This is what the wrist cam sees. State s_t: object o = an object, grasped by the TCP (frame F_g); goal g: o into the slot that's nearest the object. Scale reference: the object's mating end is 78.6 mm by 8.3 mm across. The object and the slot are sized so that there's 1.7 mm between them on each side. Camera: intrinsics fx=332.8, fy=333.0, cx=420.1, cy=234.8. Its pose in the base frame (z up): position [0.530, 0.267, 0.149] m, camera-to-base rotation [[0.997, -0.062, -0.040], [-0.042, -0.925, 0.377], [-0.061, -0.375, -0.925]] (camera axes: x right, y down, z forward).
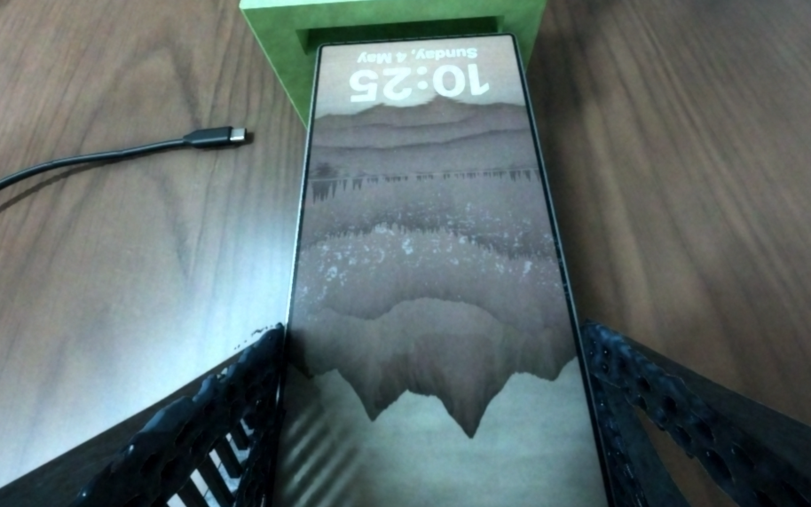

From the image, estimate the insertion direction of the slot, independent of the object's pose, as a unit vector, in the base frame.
[0.01, 1.00, 0.00]

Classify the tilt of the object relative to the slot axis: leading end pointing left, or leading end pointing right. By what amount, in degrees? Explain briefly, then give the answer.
Leading end at [418, 45]
50 mm back along its center line: [420, 146]
If it were straight, that would be at [421, 147]
The difference has a component of 0.9 px left
At about 2.87 px/mm, that's 0.9 / 2.87 = 0.3 mm
Its tail end leans asin(0.3 / 50) = 0° that way
=> 0°

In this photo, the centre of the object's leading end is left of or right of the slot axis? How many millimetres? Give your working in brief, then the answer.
Leading end at [418, 45], slot at [400, 36]
Gap along the axis ≈ 3.3 mm
Pushed straight in, it lands at [417, 39]
Its miss has a component of 17.6 px right
Scale that way ≈ 2.46 px/mm
Offset = 17.6 / 2.46 = 7.2 mm
=> 7.2 mm right

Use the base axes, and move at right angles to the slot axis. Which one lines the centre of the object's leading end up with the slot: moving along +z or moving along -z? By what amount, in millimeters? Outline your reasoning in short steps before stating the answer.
Move right ≈ -7.2 mm, along [1.00, -0.01, -0.07]
Move farther from the camera ≈ -1.5 mm, along [-0.07, 0.00, -1.00]
z: -7.2 × -0.07 + -1.5 × -1.0 = 2.0 mm
=> 2.0 mm +z

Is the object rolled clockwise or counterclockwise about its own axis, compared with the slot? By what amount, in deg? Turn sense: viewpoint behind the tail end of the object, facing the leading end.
1° clockwise

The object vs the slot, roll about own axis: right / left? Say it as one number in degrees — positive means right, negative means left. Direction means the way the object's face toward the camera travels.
1

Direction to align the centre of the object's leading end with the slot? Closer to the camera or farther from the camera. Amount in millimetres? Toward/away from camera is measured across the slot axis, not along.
1.5 mm closer

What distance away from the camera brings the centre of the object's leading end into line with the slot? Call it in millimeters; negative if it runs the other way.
-1.5
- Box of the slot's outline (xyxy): [294, 15, 505, 55]
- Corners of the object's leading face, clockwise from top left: [322, 40], [514, 31], [510, 50], [328, 59]
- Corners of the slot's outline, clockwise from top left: [294, 29], [505, 15], [499, 43], [305, 55]
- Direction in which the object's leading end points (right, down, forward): [-0.02, -0.92, 0.38]
